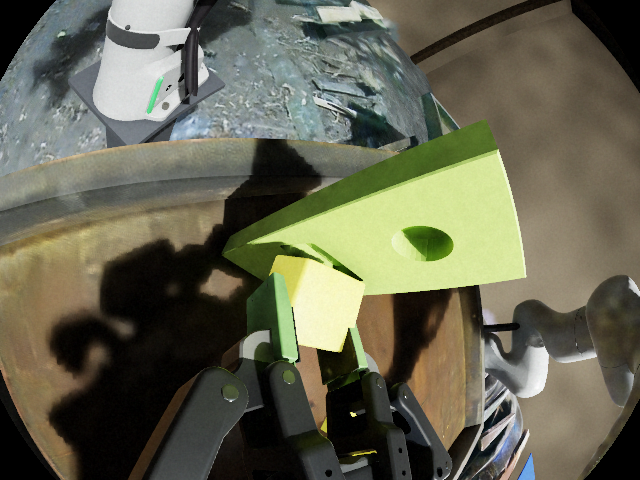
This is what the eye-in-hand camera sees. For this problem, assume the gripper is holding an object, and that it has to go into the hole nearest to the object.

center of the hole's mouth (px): [322, 264]
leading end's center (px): [322, 269]
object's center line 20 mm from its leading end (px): [310, 312]
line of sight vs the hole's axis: 66 degrees
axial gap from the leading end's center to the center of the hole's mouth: 5.2 mm
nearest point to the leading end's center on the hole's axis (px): [318, 273]
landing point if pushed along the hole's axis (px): [325, 259]
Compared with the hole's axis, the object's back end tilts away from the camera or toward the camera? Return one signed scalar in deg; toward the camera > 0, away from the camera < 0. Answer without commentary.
-12
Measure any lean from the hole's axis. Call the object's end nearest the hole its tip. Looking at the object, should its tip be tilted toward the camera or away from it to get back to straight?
away
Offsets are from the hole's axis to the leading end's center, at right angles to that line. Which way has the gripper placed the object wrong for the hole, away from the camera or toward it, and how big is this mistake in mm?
Toward the camera, 6.6 mm.
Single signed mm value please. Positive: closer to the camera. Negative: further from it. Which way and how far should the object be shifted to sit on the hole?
-6.6
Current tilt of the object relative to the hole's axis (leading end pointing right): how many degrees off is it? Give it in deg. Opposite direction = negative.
-3
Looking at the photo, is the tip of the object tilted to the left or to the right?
To the left.
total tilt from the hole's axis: 12 degrees
